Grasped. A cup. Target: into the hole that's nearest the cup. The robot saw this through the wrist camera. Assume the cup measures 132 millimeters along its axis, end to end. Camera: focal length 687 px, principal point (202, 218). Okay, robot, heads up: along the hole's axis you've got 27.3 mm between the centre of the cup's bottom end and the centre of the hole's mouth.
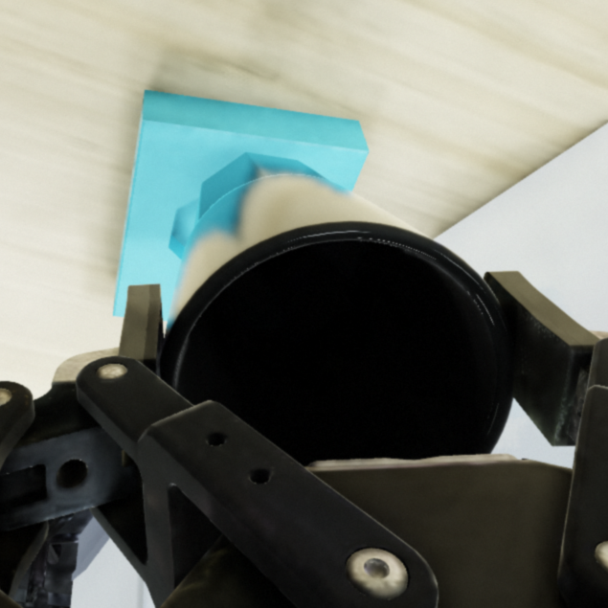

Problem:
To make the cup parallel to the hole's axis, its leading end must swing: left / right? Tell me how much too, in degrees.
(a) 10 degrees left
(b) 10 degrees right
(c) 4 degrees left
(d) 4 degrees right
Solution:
d

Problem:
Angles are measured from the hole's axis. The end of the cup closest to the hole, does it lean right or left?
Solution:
It leans left.

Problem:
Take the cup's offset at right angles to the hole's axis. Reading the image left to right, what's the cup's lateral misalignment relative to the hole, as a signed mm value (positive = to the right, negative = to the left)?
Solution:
+12 mm

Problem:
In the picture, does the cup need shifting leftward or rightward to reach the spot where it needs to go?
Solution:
It needs shifting leftward.

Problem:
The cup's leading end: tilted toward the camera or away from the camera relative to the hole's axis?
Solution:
Away

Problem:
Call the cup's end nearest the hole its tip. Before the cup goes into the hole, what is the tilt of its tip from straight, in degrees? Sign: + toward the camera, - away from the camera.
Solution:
-25°

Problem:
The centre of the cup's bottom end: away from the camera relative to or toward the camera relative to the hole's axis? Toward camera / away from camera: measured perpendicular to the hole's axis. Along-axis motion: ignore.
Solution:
Toward
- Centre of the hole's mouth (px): (234, 236)
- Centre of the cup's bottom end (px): (259, 217)
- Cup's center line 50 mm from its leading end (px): (279, 261)
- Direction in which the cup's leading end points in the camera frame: [-0.05, -0.29, 0.96]
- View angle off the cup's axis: 18 degrees
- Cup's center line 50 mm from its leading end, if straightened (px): (272, 315)
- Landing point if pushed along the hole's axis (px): (253, 173)
